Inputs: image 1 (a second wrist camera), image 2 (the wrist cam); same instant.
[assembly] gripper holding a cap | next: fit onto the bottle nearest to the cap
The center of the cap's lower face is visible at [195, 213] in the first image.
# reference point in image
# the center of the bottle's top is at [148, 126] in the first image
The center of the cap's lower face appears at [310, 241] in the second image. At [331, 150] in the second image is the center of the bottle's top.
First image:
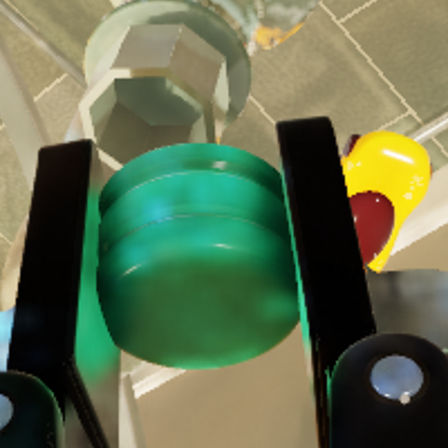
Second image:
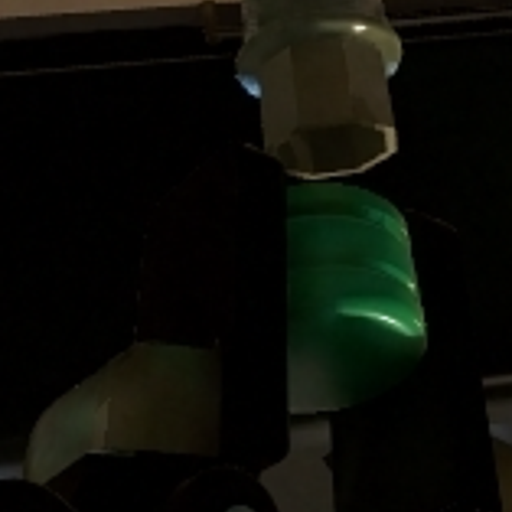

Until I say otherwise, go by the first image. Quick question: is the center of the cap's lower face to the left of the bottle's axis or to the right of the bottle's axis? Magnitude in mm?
9.6 mm right
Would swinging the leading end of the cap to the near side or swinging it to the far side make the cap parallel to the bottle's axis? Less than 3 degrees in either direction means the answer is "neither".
far side
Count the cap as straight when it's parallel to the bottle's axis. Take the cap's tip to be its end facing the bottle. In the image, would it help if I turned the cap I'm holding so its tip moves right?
Yes
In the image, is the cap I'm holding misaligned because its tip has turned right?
No
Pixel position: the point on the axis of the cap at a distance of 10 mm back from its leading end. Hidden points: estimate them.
[198, 273]
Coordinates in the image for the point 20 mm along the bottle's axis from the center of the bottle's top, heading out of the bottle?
[117, 213]
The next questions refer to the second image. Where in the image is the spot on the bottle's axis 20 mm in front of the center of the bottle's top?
[350, 286]
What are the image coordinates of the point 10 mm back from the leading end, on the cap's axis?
[317, 312]
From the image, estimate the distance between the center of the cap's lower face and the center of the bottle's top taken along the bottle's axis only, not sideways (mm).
16.2
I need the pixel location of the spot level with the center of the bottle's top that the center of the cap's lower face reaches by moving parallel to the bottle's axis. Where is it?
[297, 129]
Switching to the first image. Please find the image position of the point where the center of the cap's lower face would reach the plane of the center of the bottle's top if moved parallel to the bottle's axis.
[213, 143]
